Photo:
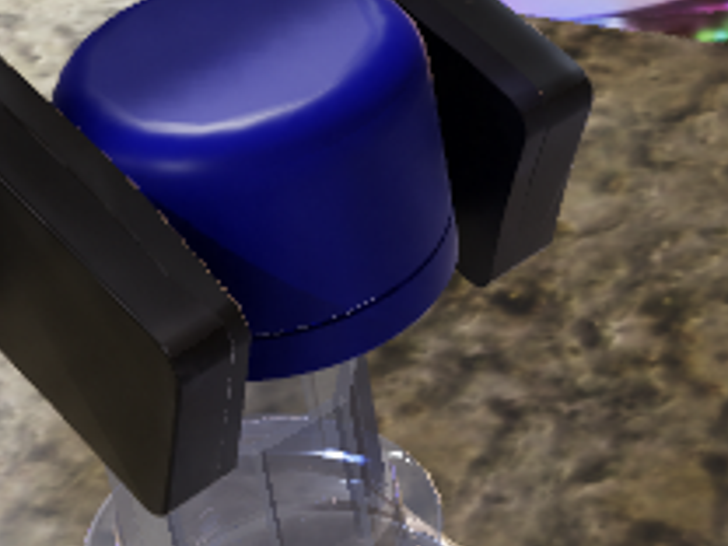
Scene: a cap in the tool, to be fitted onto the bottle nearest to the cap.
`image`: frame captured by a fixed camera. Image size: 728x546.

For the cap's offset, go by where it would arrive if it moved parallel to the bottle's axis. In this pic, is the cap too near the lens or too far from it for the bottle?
Too near
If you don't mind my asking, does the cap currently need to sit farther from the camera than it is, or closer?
farther
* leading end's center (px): (279, 271)
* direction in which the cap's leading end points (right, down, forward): [0.15, 0.71, 0.68]
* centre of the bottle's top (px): (225, 370)
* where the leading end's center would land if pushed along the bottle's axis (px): (301, 382)
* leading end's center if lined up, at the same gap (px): (201, 260)
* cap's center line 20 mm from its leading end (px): (230, 53)
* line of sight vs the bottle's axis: 53°
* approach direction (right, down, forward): [0.12, 0.71, 0.69]
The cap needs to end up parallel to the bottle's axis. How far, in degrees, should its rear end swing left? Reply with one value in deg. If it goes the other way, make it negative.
-1
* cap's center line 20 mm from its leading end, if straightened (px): (237, 54)
